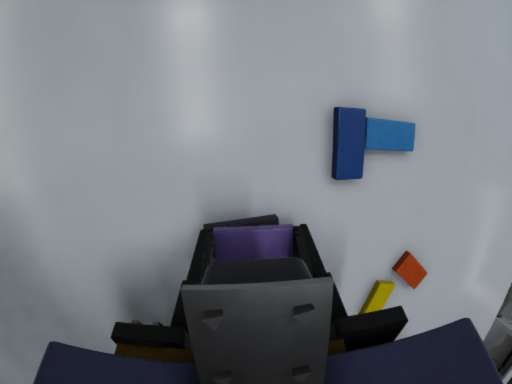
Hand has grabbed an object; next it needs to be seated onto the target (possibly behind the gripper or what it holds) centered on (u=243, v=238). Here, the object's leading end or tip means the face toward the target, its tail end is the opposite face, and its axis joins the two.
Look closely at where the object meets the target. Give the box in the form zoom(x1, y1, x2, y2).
zoom(140, 140, 290, 290)
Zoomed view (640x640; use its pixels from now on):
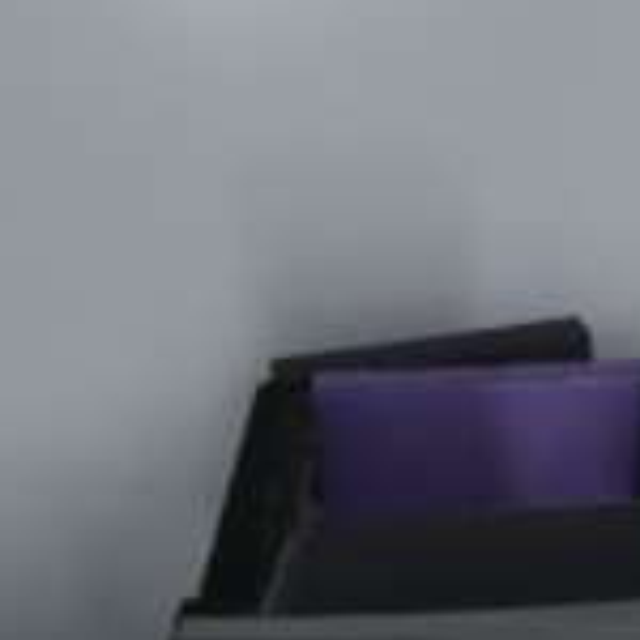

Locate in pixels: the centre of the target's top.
(440, 421)

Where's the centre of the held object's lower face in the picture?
(487, 436)

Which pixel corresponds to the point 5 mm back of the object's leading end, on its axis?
(488, 451)

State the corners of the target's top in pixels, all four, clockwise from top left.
(268, 376), (594, 328), (599, 459), (290, 509)

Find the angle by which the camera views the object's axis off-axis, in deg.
22

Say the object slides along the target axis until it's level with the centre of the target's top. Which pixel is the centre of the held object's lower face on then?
(477, 413)

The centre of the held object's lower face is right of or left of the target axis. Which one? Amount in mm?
5 mm right

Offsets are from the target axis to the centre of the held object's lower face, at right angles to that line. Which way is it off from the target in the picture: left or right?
Right

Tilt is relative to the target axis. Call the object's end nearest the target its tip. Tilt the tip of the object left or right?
Left

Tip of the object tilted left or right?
Right

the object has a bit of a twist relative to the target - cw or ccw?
cw

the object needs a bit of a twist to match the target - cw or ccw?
ccw

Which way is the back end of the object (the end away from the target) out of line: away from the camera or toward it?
Toward it

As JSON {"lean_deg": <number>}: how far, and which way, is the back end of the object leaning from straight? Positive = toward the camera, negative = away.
{"lean_deg": 9}
